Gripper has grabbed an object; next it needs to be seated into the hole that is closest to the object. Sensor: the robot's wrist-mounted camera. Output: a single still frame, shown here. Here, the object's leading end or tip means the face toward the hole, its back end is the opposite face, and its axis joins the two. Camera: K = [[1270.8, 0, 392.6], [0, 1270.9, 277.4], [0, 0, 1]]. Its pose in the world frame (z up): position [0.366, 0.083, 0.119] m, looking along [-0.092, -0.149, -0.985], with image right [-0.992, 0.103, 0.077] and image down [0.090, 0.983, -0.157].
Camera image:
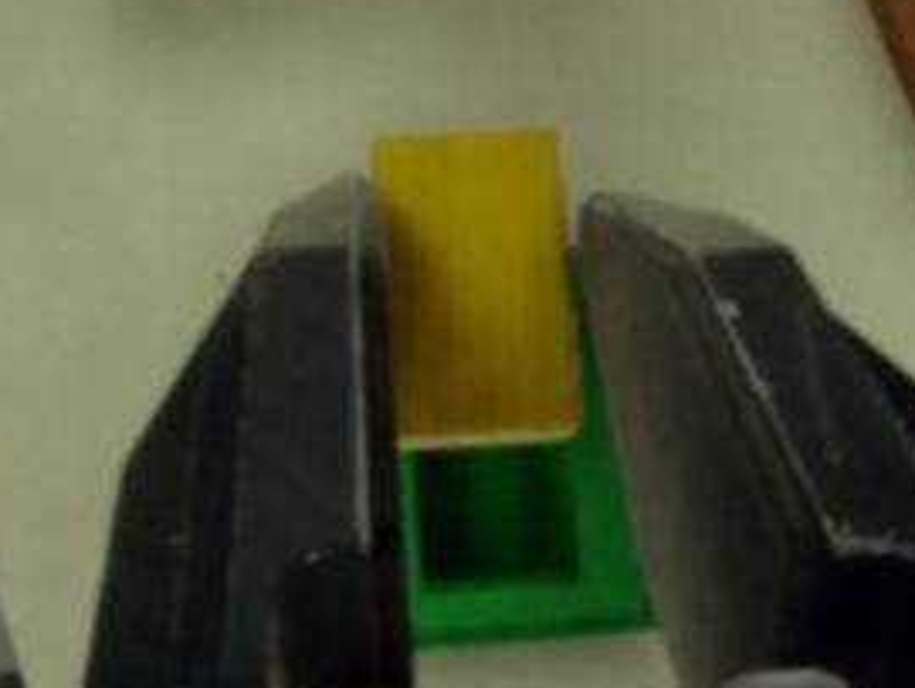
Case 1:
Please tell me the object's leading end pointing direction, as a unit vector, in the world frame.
[-0.08, 0.02, -1.00]
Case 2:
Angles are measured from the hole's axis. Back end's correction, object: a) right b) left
a
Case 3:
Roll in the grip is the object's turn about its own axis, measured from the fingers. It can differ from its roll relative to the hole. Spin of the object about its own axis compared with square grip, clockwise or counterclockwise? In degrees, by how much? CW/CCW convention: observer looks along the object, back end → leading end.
0°
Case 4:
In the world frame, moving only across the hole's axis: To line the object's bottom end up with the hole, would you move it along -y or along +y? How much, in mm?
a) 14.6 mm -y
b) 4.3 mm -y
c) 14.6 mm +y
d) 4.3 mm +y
c
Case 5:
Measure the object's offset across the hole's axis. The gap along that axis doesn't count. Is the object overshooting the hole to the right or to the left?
left
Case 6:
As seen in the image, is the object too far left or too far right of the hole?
Too far left
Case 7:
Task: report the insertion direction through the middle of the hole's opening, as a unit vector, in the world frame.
[0.00, 0.00, -1.00]
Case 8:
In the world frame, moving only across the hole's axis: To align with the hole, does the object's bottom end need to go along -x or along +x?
-x
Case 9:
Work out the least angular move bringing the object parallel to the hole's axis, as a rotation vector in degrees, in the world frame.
[-1, -5, 0]
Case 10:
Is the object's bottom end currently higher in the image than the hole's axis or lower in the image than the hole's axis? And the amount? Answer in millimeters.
14.1 mm higher
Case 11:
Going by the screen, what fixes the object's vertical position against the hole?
Bring it lower
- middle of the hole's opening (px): [491, 460]
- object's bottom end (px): [467, 304]
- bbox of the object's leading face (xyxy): [375, 165, 563, 449]
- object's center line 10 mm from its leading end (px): [473, 287]
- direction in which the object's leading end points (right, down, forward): [0.01, 0.17, 0.99]
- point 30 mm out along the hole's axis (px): [545, 454]
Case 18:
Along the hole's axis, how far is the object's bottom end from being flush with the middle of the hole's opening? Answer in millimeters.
Unclear when looking along the axis: about 14 to 29 mm. A look from the side would settle it.
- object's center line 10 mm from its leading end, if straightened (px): [483, 288]
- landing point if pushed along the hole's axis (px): [441, 330]
